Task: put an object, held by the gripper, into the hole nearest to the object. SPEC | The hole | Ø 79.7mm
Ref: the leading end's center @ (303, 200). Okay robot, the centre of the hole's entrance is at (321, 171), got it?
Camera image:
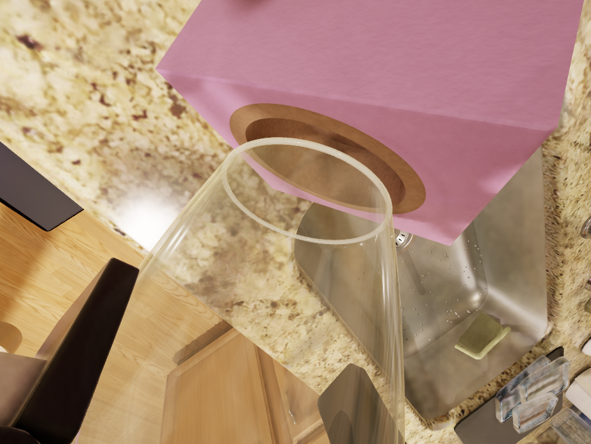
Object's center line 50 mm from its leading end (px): (263, 333)
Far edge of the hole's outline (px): (312, 191)
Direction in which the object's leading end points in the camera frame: [0.25, -0.81, 0.54]
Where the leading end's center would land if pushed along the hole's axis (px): (323, 156)
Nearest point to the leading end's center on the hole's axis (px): (304, 210)

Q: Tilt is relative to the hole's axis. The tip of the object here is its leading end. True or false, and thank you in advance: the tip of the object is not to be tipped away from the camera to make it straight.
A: True

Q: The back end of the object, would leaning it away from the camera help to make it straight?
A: Yes

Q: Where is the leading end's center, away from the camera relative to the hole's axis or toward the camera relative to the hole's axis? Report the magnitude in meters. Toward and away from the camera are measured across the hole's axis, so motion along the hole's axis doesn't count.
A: Toward, 0.0168 m

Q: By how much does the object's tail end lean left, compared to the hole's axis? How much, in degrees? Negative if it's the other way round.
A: -6

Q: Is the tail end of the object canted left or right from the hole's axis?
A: Right
